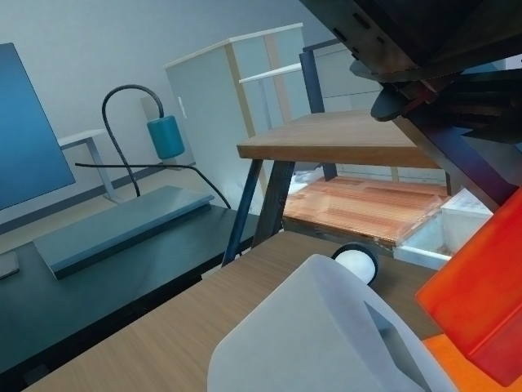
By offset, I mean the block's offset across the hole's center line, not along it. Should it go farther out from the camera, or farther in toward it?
Farther out from the camera, 20 mm.

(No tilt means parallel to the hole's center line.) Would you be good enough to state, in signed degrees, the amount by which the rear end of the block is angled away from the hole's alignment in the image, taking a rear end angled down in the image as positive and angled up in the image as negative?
-5°

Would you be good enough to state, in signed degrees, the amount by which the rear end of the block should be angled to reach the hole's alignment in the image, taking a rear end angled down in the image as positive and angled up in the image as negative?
+5°

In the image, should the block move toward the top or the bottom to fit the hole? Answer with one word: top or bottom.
top
